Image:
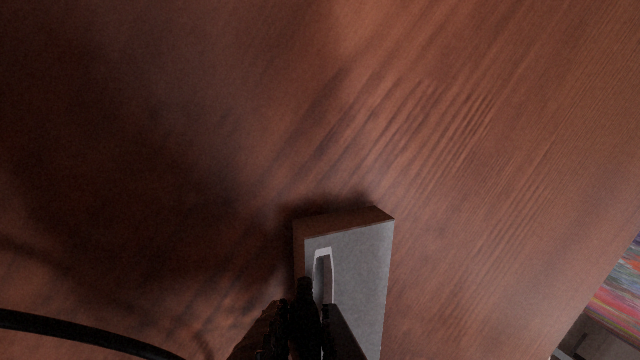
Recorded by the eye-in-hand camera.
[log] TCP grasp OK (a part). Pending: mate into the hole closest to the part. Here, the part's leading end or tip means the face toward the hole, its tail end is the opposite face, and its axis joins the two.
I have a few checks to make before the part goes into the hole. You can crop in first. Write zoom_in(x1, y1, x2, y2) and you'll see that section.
zoom_in(200, 150, 410, 360)
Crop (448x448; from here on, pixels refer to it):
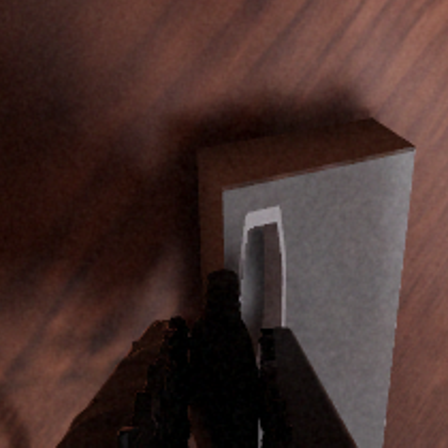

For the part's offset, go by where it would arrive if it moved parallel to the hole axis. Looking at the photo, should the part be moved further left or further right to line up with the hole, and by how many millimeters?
Further right, 12.5 mm

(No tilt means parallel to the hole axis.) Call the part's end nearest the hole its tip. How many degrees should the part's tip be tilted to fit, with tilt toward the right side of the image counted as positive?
4°

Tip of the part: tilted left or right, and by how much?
Left by 4°

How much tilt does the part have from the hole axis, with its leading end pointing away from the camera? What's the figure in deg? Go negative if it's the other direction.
+10

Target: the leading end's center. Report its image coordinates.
[209, 367]

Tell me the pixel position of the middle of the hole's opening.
[262, 319]

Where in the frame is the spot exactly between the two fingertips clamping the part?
[223, 357]

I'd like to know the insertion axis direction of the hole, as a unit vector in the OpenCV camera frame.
[-0.37, -0.28, 0.88]

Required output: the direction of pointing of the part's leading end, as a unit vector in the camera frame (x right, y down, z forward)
[-0.38, -0.11, 0.92]

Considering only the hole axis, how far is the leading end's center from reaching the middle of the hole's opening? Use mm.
4.2 mm

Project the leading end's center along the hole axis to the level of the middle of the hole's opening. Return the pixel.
[202, 349]

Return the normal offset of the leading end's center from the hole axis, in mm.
12.6 mm
